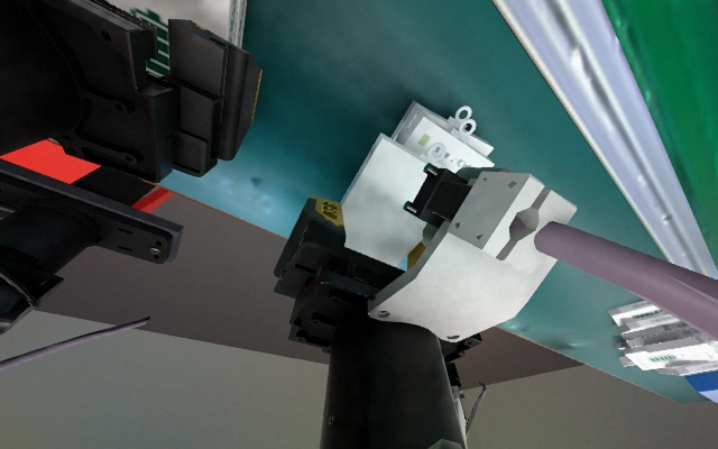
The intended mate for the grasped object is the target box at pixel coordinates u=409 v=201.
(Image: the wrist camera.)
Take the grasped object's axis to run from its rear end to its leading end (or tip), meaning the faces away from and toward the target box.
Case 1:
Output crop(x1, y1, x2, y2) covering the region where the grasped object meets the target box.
crop(140, 0, 550, 410)
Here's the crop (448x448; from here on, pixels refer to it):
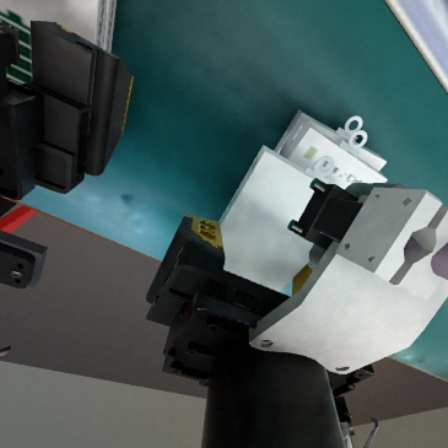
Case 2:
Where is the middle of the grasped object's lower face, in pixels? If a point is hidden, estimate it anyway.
[260, 242]
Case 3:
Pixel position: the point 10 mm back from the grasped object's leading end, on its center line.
[261, 249]
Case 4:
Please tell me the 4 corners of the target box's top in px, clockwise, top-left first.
[310, 126], [389, 179], [284, 276], [220, 252]
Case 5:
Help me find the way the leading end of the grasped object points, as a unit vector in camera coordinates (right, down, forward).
[0.00, -0.61, 0.79]
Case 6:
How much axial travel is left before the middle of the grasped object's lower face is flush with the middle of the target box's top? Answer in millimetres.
21.3 mm
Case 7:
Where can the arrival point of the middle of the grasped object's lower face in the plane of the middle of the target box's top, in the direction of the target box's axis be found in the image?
[258, 226]
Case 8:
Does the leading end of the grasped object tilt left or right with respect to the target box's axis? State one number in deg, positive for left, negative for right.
+1
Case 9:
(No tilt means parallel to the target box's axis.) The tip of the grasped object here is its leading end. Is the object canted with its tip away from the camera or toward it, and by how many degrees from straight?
Tip away from the camera, 6°
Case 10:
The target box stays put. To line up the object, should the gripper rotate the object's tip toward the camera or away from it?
Rotate the tip 6° toward the camera.
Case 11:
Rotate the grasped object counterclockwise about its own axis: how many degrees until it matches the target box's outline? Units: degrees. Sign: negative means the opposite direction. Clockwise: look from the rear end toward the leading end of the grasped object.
-1
